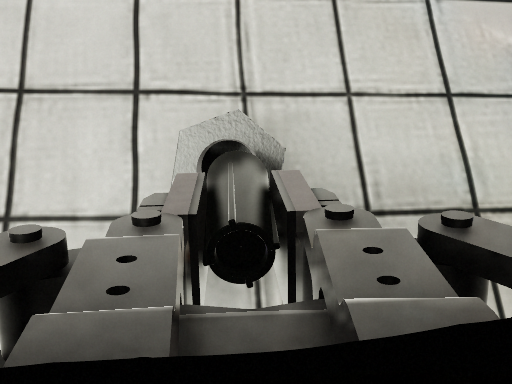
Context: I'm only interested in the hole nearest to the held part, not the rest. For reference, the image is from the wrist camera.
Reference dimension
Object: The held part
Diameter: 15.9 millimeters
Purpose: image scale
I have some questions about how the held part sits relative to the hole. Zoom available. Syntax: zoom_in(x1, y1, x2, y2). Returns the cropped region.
zoom_in(120, 80, 310, 270)
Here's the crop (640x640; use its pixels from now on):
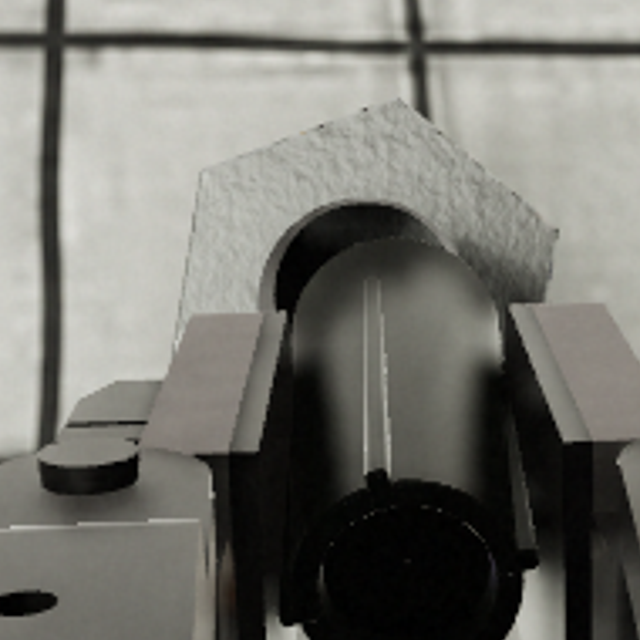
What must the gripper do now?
Swing the held part's tail end 18° up in the image, pivoting on its leading end. Shift the held part 2 mm left and 2 mm up in the image. Then guide it straight in.
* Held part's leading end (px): [395, 334]
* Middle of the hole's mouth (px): [363, 303]
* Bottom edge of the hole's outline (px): [364, 409]
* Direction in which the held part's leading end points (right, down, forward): [-0.05, -0.37, 0.93]
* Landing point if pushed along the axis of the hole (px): [395, 332]
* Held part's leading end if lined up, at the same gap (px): [363, 305]
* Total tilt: 18°
